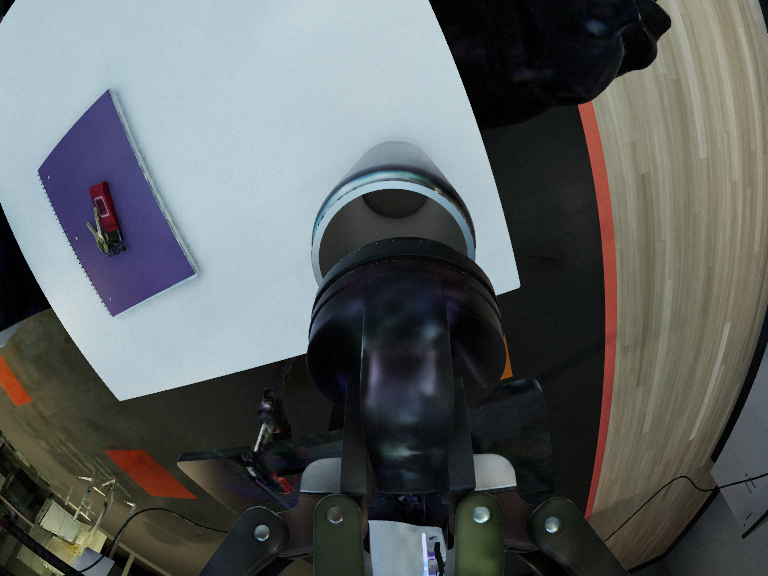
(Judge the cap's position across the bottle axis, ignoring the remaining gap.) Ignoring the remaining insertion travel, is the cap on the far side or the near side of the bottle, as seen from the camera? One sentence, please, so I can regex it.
It is on the far side.
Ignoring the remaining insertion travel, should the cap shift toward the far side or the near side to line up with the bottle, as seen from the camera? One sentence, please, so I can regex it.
It should shift toward the near side.
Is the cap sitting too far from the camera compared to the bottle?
Yes
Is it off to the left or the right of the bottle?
right
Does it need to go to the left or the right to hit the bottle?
left
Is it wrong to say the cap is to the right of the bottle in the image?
No
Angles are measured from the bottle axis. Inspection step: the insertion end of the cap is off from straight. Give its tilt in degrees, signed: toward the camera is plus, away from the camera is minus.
11.5°
